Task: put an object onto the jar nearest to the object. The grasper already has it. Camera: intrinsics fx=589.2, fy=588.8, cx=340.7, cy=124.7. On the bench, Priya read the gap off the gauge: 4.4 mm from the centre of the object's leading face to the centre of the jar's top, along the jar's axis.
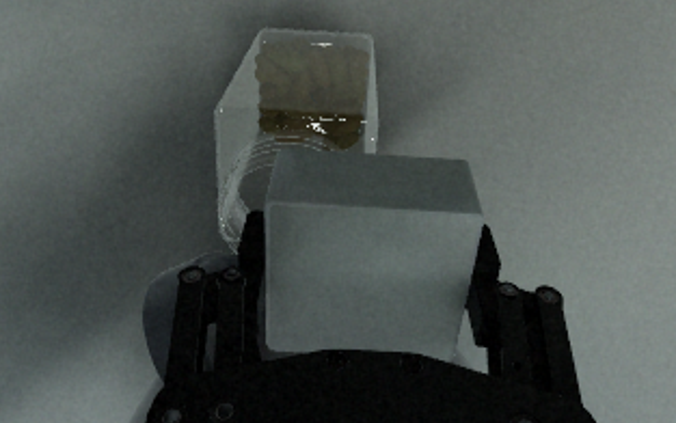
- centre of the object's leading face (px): (366, 229)
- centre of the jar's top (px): (287, 220)
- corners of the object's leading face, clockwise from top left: (276, 147), (470, 159), (444, 299), (277, 289)
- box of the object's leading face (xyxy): [276, 147, 470, 299]
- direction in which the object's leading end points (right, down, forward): [0.03, -0.49, 0.87]
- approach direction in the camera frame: [0.03, -0.44, 0.90]
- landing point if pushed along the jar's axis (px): (366, 221)
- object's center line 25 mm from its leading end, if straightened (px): (367, 282)
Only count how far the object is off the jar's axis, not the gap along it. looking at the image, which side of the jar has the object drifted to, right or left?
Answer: right
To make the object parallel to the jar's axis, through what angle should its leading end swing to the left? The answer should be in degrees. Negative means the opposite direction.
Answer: 0
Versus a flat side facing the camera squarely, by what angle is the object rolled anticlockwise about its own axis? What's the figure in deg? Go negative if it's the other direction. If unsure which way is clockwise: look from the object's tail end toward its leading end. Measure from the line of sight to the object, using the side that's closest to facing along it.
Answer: -4
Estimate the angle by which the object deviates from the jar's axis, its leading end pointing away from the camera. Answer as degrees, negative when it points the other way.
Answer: -4
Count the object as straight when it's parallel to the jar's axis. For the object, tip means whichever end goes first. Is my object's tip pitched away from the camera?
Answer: No.
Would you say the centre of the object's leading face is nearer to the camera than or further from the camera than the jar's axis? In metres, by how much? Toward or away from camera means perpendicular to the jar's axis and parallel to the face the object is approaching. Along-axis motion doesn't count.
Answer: nearer, 0.003 m
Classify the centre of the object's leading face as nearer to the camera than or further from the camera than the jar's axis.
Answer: nearer
